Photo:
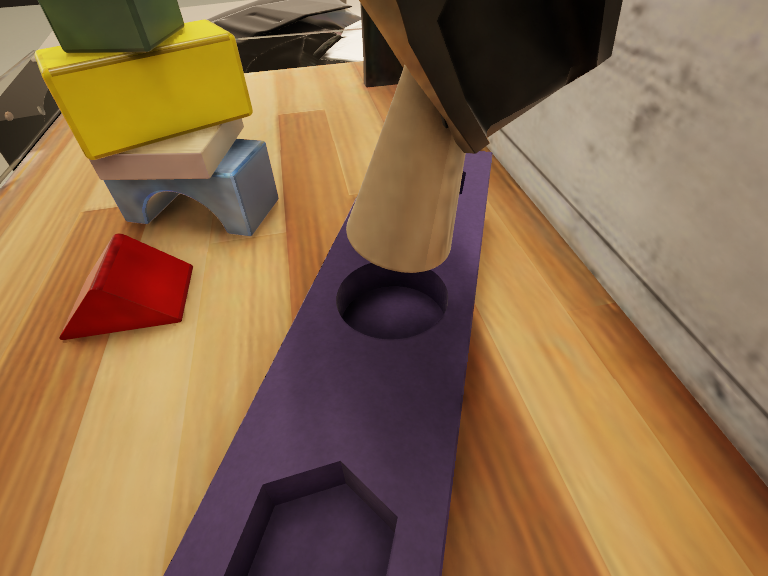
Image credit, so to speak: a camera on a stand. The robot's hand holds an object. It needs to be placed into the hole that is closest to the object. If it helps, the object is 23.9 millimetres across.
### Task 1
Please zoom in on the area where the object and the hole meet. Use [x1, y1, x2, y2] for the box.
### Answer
[160, 60, 540, 440]
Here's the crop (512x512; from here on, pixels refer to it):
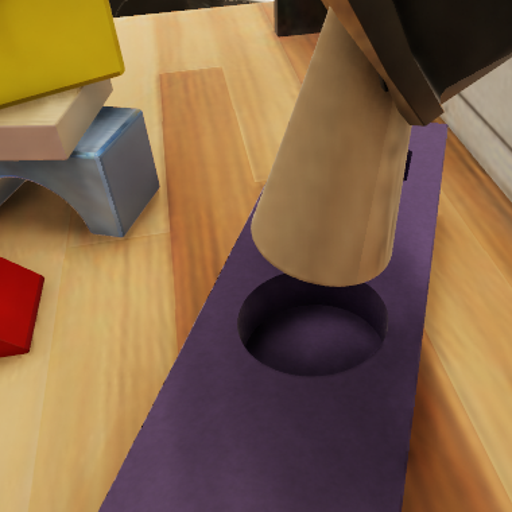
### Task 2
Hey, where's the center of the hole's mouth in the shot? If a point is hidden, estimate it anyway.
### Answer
(312, 317)
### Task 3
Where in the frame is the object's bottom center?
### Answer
(321, 239)
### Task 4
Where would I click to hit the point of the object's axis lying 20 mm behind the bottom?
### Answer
(349, 131)
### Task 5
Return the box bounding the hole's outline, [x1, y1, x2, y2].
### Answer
[237, 269, 388, 376]
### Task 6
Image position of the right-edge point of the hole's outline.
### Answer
(388, 315)
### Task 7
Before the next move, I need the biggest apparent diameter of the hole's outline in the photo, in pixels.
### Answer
151
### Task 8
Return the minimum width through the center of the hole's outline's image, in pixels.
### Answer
107
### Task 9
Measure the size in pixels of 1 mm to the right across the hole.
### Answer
5.3
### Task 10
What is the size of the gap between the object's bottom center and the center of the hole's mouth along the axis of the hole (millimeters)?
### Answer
18.1
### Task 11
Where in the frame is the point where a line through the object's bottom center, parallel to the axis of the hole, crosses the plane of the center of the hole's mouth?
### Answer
(322, 315)
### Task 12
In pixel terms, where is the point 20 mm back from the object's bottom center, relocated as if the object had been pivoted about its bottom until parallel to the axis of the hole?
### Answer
(319, 128)
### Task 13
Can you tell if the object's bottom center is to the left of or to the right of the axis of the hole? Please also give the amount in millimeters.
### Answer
1.9 mm right
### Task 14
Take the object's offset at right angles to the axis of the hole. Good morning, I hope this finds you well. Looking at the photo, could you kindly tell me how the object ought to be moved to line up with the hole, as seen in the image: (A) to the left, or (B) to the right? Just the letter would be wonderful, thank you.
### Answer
A
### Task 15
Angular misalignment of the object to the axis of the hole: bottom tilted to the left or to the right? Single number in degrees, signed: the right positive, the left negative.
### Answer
-12
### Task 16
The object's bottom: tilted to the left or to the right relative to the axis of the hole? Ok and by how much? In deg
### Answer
12 deg left
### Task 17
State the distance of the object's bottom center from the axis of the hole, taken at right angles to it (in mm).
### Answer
1.9
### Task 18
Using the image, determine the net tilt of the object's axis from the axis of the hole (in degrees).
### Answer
12
